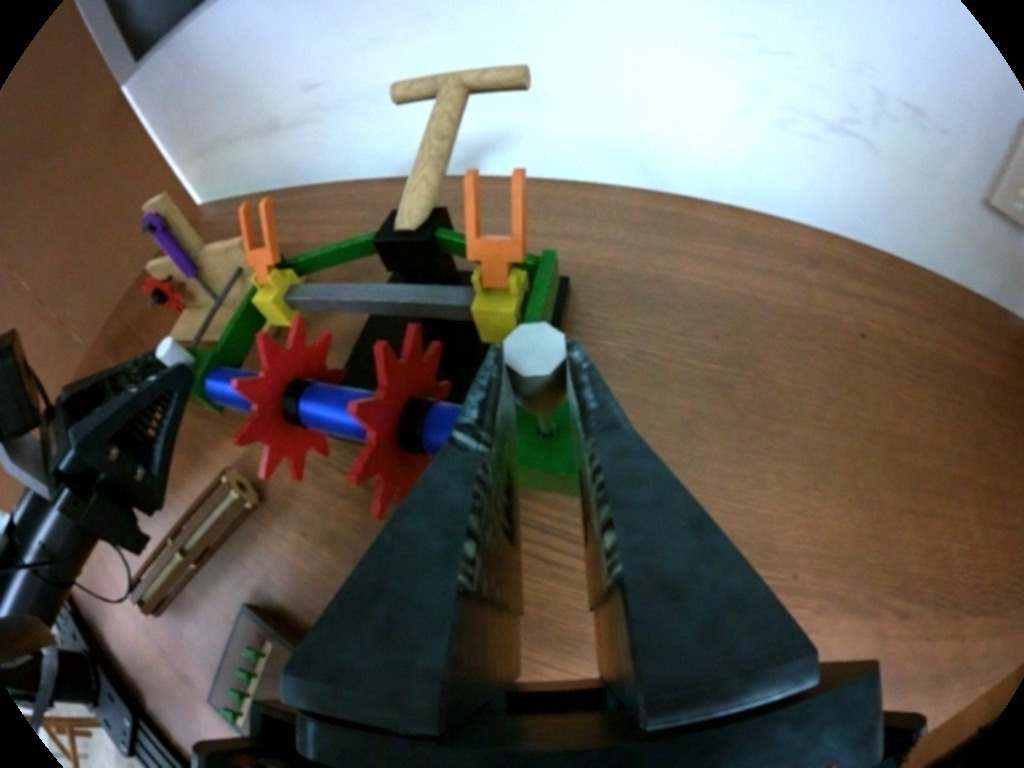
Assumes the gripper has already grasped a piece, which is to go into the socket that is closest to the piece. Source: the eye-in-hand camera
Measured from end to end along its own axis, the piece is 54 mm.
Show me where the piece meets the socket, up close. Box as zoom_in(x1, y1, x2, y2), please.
zoom_in(490, 360, 590, 460)
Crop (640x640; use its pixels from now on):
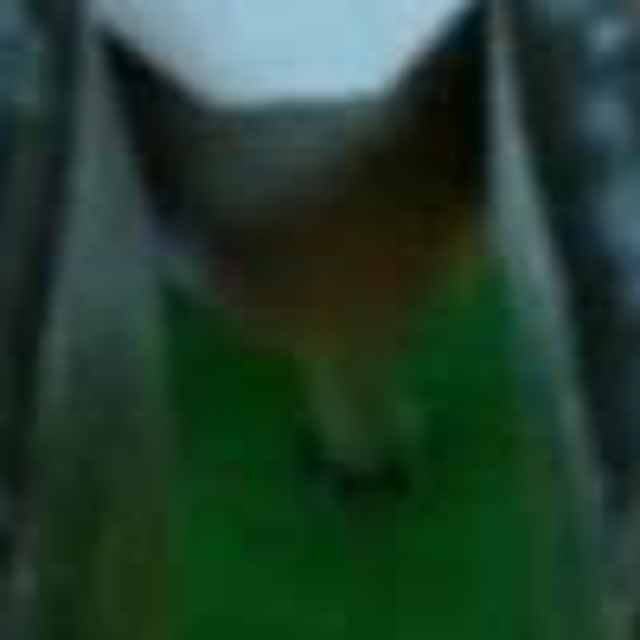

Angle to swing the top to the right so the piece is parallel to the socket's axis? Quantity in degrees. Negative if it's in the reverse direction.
0

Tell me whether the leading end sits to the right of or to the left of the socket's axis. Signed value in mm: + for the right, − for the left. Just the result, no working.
0.0
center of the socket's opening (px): [368, 463]
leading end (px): [368, 459]
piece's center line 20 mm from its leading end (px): [345, 310]
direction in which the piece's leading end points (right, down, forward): [0.13, 0.45, 0.88]
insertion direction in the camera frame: [0.15, 0.50, 0.85]
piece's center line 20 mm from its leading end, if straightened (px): [338, 288]
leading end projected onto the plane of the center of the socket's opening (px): [369, 468]
